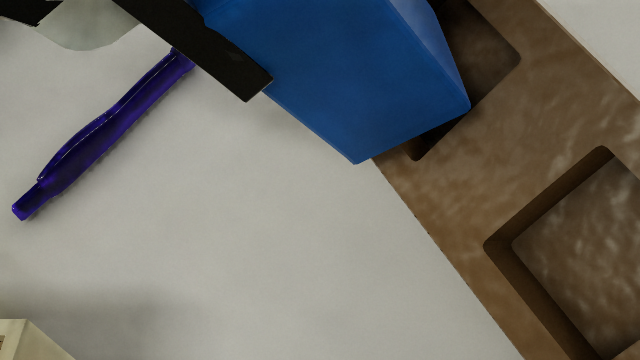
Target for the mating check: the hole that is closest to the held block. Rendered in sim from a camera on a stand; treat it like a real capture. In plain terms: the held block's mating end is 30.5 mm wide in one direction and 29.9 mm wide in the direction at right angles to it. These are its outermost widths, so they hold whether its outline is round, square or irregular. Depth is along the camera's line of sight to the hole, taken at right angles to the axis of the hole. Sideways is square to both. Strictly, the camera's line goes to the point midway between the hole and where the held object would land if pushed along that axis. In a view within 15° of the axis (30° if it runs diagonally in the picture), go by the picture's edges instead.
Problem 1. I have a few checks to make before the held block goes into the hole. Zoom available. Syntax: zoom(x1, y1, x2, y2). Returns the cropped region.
zoom(240, 0, 570, 330)
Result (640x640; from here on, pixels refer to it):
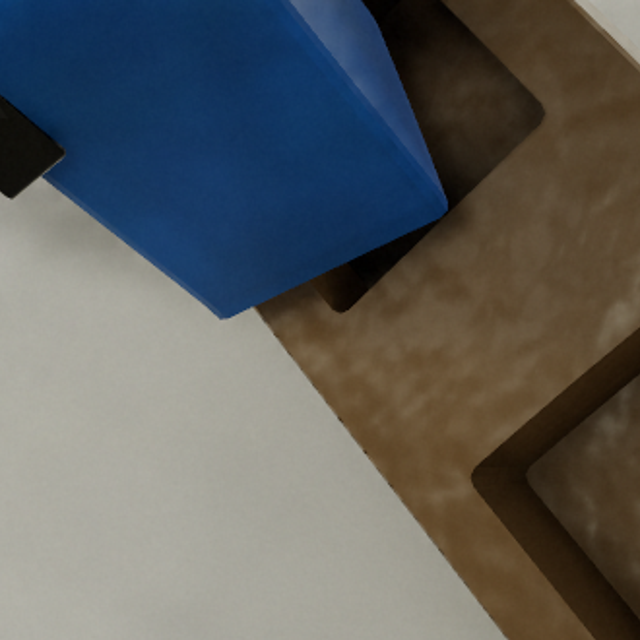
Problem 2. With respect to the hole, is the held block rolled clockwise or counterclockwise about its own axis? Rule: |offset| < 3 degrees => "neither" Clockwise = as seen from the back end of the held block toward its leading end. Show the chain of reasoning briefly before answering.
Across its leading end, its midline runs from [191, 222] to [412, 107]
Matched to the hole, that would run from [202, 247] to [397, 83]
So it's rolled about 16° clockwise
So: Clockwise
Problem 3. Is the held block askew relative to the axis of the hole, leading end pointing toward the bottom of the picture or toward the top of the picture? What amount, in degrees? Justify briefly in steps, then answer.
Leading end at [298, 167]
30 mm back along its center line: [174, 35]
If it were straight, that would be at [155, 117]
The difference has a component of 82.4 px toward the top of the picture
At about 10.02 px/mm, that's 82.4 / 10.02 = 8.2 mm
Its back end leans asin(8.2 / 30) = 16° that way, so its leading end points toward the bottom of the picture
So: Down, 16 degrees
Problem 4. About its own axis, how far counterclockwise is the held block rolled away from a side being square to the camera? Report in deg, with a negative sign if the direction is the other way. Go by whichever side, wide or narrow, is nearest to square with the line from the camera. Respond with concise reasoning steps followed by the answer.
Across its leading end, its midline runs from [191, 222] to [412, 107]
Square to the camera, that would run from [207, 253] to [392, 77]
So it's rolled about 20° clockwise
So: -20
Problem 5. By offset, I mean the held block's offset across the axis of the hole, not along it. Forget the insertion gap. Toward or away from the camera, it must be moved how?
Toward the camera
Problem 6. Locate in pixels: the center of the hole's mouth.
[354, 121]
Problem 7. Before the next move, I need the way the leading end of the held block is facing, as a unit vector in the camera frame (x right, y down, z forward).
[0.50, 0.34, 0.79]
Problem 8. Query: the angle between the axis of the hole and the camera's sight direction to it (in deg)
29 degrees
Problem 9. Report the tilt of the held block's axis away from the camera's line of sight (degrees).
38 degrees
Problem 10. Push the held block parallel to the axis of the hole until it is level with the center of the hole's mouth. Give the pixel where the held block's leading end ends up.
[325, 176]
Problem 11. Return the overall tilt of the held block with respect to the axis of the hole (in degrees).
17 degrees
